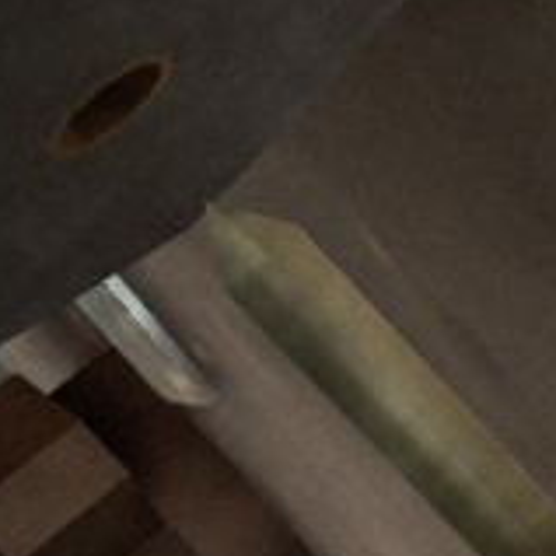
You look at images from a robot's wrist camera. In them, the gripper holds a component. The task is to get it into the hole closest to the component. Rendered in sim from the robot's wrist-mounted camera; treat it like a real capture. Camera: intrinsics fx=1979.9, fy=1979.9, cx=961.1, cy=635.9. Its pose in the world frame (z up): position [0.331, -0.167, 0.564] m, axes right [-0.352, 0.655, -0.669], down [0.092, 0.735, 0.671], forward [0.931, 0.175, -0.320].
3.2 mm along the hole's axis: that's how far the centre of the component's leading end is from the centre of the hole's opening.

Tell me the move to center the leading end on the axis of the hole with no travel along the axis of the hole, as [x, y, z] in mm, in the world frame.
[-5.8, 0.0, 1.4]
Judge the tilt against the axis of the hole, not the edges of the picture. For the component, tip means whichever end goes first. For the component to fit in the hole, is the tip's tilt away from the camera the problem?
No
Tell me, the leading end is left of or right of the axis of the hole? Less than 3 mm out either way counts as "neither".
neither
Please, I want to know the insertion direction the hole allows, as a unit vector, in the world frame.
[0.00, -1.00, 0.00]
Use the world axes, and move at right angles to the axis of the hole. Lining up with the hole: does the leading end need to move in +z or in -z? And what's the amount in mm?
1.4 mm +z
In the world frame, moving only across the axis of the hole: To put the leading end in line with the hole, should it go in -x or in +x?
-x
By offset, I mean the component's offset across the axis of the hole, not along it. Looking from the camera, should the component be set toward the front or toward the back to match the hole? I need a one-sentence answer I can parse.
It should be set toward the front.
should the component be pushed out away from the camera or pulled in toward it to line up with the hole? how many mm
pulled in toward the camera, 6.0 mm
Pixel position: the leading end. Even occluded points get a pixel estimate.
(205, 199)
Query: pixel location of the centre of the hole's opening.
(110, 106)
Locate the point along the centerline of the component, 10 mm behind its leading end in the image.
(383, 388)
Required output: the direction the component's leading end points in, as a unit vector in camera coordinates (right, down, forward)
[-0.58, -0.69, -0.42]
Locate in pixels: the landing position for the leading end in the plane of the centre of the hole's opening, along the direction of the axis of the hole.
(146, 136)
